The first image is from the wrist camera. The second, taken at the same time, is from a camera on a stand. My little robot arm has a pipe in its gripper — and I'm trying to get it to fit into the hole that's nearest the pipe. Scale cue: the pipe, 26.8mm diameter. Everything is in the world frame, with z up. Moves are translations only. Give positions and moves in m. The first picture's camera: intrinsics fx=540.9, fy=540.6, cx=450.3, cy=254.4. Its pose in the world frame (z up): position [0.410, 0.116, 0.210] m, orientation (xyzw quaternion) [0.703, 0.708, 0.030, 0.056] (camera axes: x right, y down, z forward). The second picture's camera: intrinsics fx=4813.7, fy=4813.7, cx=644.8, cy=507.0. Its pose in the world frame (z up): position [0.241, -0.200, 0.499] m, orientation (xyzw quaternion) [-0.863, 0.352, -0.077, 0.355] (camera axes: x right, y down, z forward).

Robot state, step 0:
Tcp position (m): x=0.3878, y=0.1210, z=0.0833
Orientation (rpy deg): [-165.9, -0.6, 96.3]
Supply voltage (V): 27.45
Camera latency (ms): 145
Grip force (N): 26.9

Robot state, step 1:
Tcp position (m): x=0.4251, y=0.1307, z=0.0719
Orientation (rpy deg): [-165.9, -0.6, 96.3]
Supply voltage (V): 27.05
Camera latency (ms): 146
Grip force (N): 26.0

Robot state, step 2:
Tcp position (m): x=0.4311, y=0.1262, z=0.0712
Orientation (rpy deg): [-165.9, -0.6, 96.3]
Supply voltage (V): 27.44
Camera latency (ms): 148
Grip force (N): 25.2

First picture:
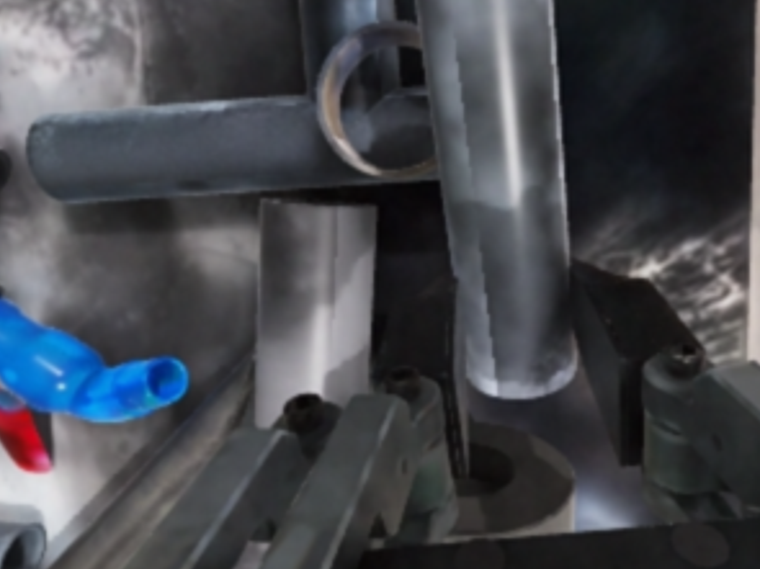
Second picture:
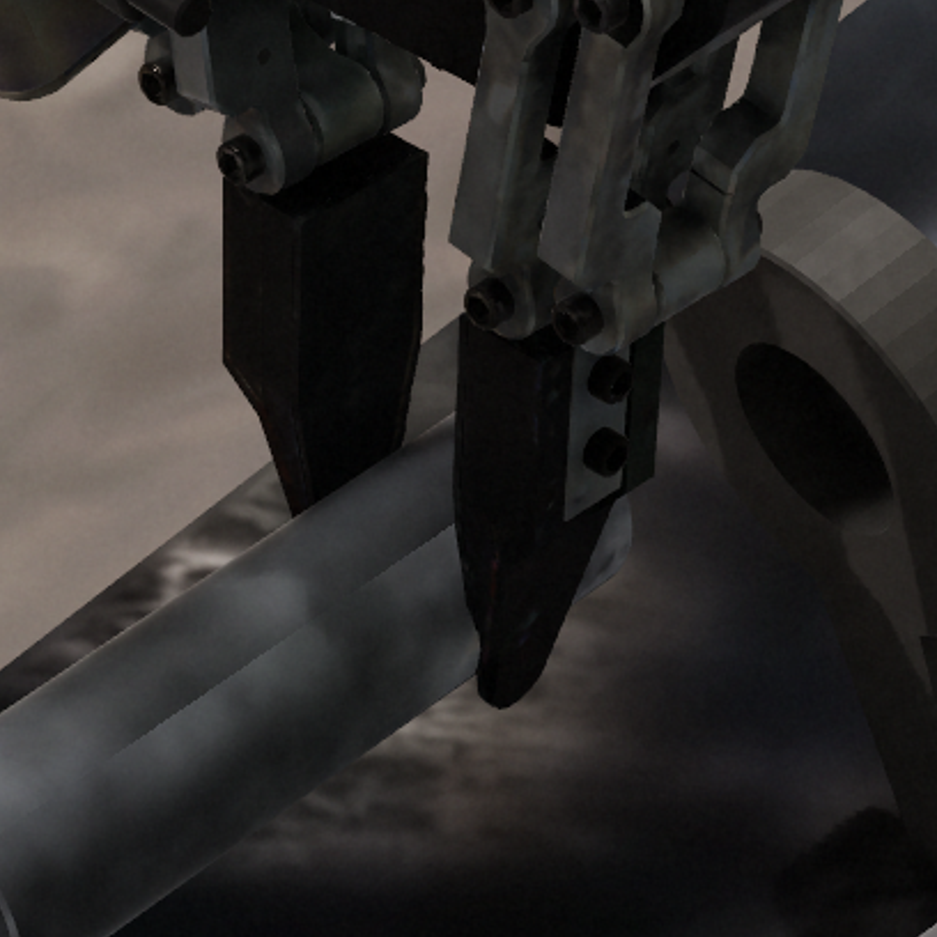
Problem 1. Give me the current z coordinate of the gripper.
0.0712

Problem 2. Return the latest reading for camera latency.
148 ms

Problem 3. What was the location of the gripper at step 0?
x=0.3878, y=0.1210, z=0.0833
